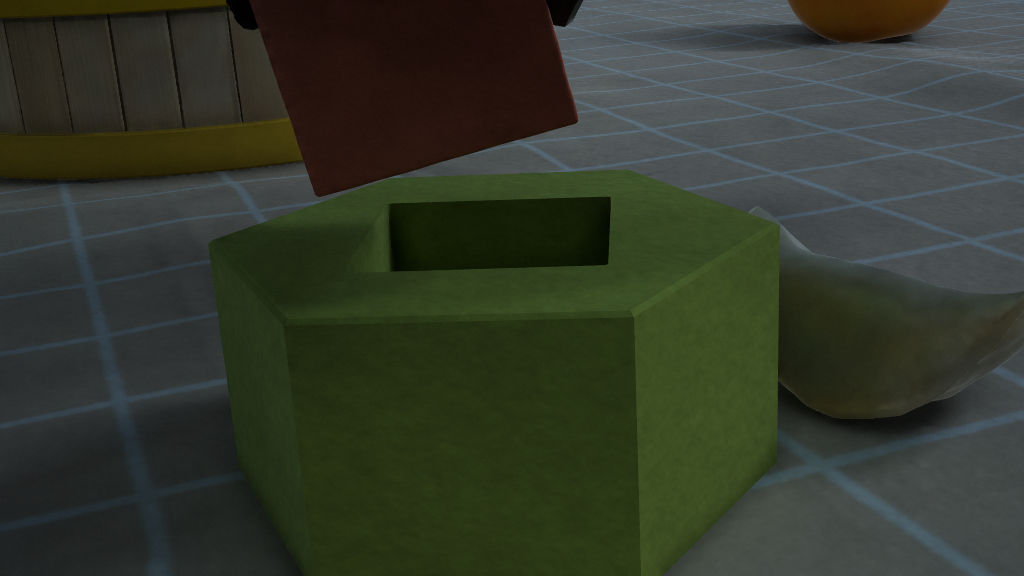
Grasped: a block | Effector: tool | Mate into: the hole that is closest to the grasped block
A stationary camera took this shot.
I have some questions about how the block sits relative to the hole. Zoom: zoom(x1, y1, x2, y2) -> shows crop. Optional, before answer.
zoom(240, 0, 780, 540)
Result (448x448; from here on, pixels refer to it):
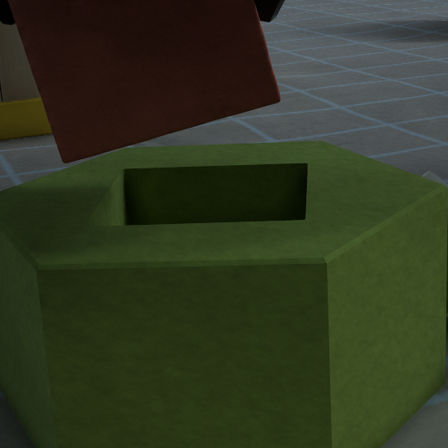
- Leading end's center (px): (177, 116)
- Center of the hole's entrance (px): (205, 191)
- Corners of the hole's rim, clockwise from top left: (122, 168), (307, 162), (305, 220), (83, 226)
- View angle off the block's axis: 82°
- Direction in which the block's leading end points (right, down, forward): [0.28, 0.92, 0.27]
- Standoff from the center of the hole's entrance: 15 mm
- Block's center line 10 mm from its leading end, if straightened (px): (172, 56)
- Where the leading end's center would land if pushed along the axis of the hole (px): (183, 199)

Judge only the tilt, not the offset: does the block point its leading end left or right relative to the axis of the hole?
Right

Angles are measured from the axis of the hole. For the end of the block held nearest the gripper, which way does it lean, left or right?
left

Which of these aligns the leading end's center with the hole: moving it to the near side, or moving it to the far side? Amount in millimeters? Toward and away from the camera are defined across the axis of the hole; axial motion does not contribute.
Far side, 4 mm

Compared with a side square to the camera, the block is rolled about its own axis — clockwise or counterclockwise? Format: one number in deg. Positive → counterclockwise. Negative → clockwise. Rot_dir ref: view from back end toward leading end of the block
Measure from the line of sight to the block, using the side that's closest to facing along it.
-5

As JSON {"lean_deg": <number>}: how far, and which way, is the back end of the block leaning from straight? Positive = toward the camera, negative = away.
{"lean_deg": -3}

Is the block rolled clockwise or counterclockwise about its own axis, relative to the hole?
Counterclockwise

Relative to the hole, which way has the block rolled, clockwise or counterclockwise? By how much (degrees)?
Counterclockwise, 5°
